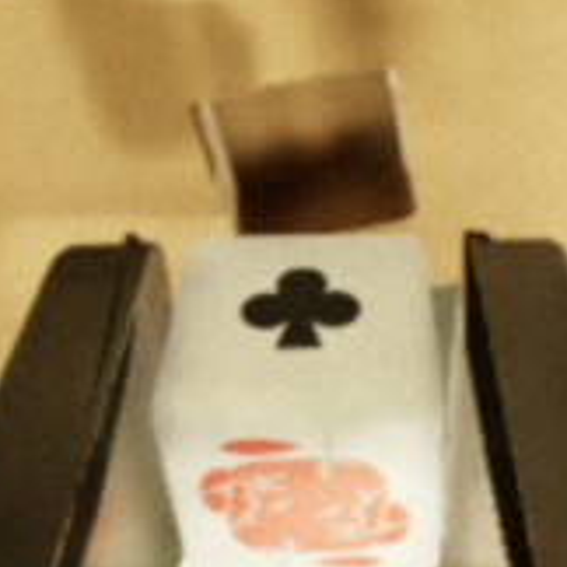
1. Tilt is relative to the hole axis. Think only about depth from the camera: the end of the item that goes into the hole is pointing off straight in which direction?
Away from the camera
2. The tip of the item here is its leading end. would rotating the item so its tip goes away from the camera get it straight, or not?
no
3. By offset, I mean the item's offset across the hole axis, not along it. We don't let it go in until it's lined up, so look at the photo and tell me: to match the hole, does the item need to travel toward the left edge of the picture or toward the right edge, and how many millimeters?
Toward the right edge, 1.2 mm
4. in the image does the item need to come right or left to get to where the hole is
right
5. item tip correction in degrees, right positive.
-6.3
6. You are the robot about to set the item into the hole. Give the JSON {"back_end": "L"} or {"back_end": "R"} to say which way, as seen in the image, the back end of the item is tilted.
{"back_end": "L"}
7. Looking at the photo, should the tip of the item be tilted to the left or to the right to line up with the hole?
To the left.
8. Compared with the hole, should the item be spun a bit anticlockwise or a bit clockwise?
anticlockwise
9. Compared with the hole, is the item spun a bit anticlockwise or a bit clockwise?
clockwise
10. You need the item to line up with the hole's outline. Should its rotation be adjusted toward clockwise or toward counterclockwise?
It should be adjusted toward counterclockwise.
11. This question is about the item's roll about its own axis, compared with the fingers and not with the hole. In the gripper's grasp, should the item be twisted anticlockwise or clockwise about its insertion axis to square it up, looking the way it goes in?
Clockwise
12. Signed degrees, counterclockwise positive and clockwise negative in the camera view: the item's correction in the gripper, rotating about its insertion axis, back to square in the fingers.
-2.3°
